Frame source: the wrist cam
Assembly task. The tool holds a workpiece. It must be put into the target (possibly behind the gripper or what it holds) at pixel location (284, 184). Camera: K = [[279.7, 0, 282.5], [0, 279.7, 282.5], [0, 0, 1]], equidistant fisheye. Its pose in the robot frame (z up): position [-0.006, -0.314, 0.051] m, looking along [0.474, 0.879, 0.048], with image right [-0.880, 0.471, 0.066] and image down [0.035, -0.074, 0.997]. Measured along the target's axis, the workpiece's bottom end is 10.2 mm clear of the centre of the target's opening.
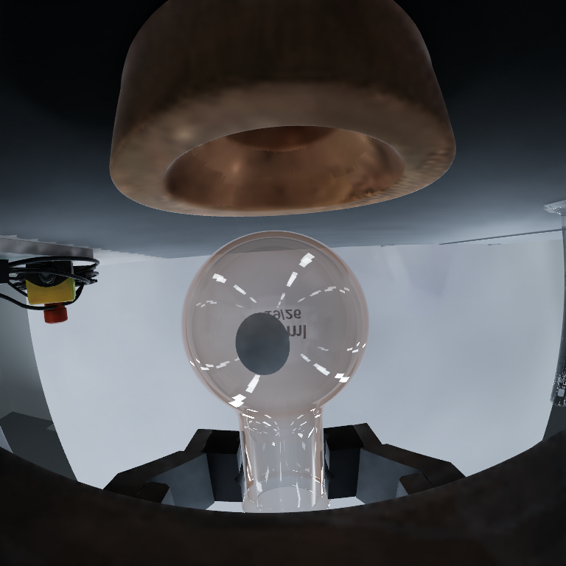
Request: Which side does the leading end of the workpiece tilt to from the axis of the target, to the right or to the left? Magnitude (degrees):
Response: right, 1 degree

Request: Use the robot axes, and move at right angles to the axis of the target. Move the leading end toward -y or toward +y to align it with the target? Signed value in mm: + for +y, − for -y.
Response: -10

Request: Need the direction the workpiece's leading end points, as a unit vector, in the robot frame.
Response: [0.08, 0.16, -0.98]

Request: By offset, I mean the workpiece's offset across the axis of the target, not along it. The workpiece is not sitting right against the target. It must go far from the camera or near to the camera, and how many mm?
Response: Near to the camera, by 14 mm.

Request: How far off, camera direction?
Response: 14 mm too far from the camera.

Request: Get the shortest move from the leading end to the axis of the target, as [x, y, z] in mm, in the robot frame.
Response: [-10.7, -10.2, 0.0]

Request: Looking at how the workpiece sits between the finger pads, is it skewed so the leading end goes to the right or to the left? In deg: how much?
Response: left, 1 degree

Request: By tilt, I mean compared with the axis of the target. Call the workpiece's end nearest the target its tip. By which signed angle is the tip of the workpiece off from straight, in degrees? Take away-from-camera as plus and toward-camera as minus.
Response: +10°
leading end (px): [270, 234]
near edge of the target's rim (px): [287, 128]
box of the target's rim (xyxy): [163, 128, 404, 210]
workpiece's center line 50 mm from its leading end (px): [280, 411]
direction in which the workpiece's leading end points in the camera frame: [-0.06, -0.99, 0.13]
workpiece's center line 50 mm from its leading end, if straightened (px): [282, 400]
